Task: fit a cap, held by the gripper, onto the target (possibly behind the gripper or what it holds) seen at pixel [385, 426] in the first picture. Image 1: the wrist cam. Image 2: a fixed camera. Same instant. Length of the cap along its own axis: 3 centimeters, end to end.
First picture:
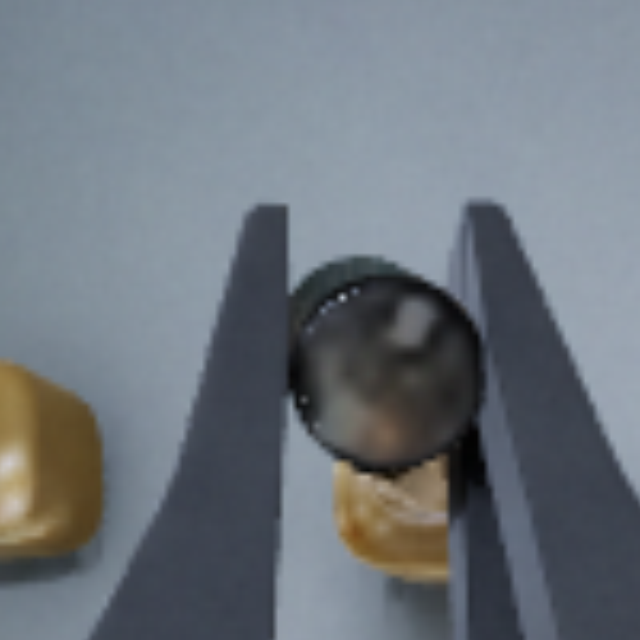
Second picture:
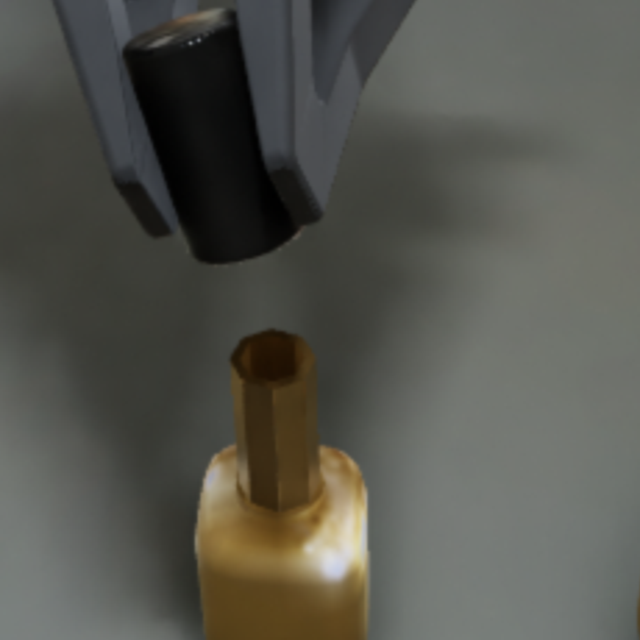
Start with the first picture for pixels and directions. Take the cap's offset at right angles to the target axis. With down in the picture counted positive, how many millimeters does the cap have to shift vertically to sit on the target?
4.1 mm
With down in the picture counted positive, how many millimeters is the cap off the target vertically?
-4.1 mm
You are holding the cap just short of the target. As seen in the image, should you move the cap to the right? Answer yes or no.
No
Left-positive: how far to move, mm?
2.0 mm
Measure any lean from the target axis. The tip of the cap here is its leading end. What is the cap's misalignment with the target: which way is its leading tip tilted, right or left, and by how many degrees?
Left, 15 degrees
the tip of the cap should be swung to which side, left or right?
right
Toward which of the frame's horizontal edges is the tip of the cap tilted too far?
Toward the top edge
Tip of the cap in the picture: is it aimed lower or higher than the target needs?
higher
